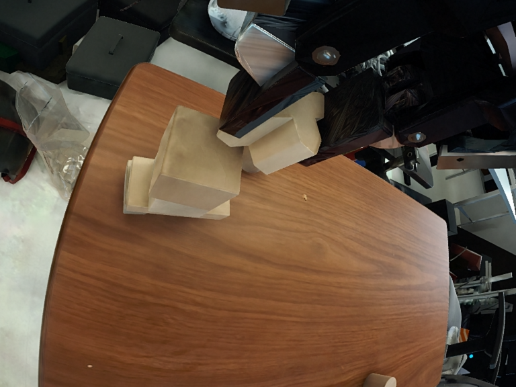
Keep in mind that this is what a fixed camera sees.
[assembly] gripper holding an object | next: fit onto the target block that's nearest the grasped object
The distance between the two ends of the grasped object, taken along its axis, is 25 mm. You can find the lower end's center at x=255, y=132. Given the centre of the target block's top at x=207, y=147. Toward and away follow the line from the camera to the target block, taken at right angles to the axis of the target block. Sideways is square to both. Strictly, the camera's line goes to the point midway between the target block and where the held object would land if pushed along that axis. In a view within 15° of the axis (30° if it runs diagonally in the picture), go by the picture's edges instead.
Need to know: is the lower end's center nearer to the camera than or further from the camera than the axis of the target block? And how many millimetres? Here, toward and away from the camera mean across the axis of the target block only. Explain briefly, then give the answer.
Lower end at x=255, y=132, target block at x=207, y=147
Gap along the axis ≈ 7.2 mm
Pushed straight on, it lands at x=246, y=140
Its miss has a component of 32.1 px further from the camera
Scale that way ≈ 2.17 px/mm
Offset = 32.1 / 2.17 = 14.8 mm
Final answer: Further, 14.8 mm

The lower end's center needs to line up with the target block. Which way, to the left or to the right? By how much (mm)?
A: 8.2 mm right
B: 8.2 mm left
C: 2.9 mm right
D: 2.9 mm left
B

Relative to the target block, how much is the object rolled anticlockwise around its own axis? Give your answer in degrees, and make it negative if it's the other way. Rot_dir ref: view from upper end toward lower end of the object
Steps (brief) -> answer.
Across its lower end, its midline runs from x=230, y=112 to x=278, y=151
Matched to the target block, that would run from x=227, y=121 to x=280, y=143
So it's rolled about 20° clockwise
Final answer: -20

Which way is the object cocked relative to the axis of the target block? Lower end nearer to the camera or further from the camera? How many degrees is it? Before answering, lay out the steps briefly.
If it were straight, the object would be seen about 42° from end-on
It's seen about 40° from end-on
Its upper end leans 42 - 40 = 2° nearer to the camera, so its lower end points further from the camera
Final answer: Further, 2°

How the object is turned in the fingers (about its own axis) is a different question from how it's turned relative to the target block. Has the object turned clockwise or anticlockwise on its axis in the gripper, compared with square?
Clockwise

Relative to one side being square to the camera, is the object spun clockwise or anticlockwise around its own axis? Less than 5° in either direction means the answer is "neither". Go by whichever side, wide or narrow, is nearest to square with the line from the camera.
Anticlockwise

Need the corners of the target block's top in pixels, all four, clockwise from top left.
x=177, y=103, x=247, y=127, x=240, y=195, x=159, y=174

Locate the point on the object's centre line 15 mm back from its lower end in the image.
x=280, y=116

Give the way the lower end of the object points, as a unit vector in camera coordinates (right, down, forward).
[-0.55, 0.18, 0.82]

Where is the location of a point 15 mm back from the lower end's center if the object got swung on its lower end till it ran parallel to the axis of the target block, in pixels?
x=278, y=112
